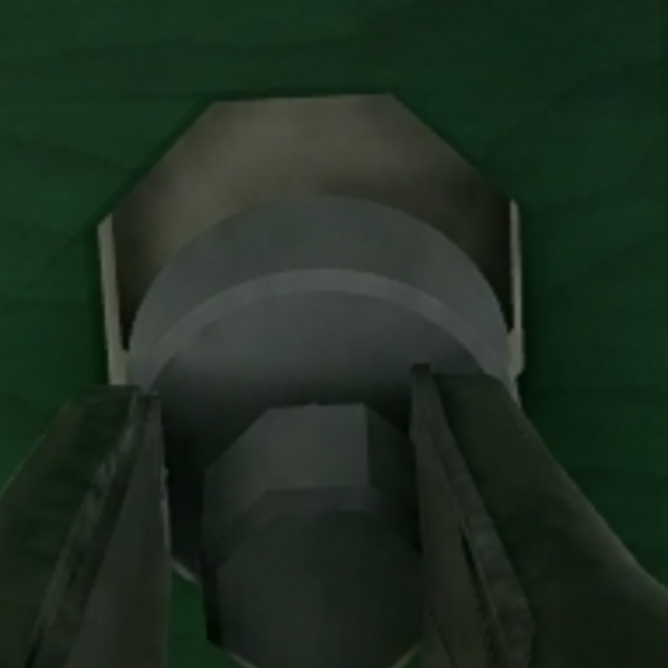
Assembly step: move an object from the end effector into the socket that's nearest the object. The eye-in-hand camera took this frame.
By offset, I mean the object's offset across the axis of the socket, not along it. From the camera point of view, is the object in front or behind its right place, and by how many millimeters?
Behind, 3.1 mm
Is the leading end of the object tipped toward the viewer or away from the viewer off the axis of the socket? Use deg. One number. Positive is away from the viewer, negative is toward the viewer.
-8
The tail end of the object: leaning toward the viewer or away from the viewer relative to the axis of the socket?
Away
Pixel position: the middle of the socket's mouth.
(312, 303)
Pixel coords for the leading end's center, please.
(319, 361)
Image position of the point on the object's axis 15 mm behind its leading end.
(322, 479)
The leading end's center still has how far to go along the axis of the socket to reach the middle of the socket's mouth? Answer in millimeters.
2.9 mm
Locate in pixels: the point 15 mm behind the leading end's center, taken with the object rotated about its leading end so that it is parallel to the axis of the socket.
(318, 450)
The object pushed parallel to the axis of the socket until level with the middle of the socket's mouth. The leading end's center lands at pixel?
(319, 345)
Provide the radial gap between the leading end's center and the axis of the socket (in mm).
3.2
